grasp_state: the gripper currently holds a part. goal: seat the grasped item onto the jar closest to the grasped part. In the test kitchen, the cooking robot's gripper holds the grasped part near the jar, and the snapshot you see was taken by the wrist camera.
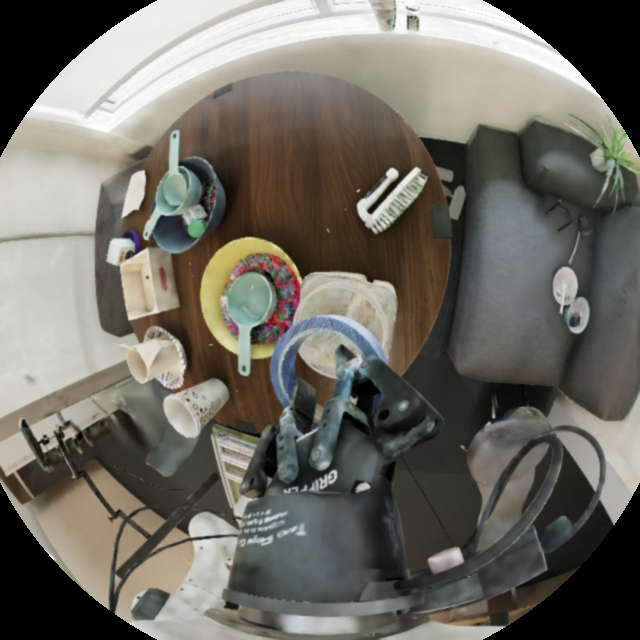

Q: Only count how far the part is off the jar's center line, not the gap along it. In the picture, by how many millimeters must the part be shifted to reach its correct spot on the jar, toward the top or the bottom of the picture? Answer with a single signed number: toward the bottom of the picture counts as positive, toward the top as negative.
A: -29.7 mm
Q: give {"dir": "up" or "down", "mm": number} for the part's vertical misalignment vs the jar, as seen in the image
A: {"dir": "down", "mm": 29.7}
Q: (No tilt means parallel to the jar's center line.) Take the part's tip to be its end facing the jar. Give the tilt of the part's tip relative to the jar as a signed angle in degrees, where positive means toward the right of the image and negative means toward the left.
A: +6°
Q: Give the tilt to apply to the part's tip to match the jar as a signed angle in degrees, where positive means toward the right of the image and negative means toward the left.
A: -6°
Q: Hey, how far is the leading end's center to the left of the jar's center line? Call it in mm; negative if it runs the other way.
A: 0.5
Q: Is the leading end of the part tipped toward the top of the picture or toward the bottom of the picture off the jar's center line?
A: Down
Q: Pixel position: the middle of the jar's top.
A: [336, 334]
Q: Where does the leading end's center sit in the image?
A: [332, 370]
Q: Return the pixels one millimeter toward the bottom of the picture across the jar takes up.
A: 1.1
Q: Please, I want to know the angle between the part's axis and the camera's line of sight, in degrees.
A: 25 deg
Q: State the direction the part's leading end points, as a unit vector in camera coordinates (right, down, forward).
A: [0.37, -0.08, 0.92]
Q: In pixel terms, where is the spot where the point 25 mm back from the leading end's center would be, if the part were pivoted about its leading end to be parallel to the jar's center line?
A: [325, 382]
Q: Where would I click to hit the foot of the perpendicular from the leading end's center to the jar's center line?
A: [333, 338]
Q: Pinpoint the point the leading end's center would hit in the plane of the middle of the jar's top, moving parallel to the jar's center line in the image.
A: [335, 365]
